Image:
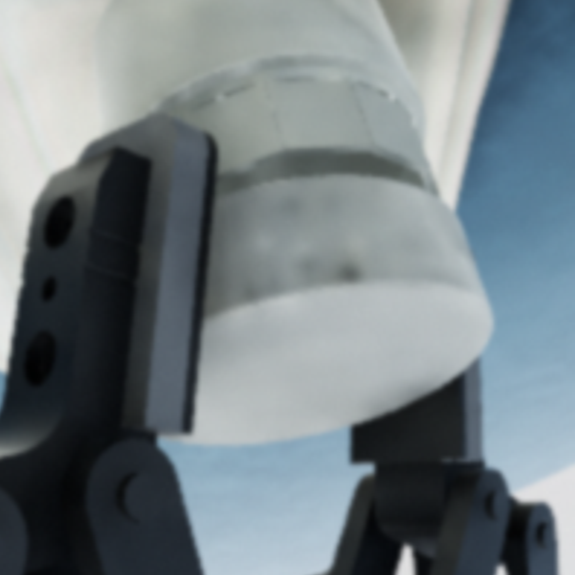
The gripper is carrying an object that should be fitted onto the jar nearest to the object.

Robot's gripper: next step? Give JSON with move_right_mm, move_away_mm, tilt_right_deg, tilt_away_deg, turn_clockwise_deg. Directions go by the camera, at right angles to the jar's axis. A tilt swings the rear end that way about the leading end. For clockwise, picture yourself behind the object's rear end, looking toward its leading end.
{"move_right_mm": 2.5, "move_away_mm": -0.4, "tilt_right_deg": 2, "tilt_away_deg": -1, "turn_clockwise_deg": 0}

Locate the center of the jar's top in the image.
(292,245)

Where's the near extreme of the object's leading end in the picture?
(255,183)

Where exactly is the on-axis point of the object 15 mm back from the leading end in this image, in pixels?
(305,374)

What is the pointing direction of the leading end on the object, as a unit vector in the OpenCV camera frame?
[-0.18, -0.80, 0.57]

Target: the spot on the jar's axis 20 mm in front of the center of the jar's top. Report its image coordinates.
(326,366)

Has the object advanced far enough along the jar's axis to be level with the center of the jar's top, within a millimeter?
No

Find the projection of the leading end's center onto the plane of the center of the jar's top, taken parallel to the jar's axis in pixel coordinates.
(276,251)

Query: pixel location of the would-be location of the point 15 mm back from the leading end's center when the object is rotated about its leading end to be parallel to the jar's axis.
(308,373)

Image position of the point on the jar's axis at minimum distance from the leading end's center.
(300,275)
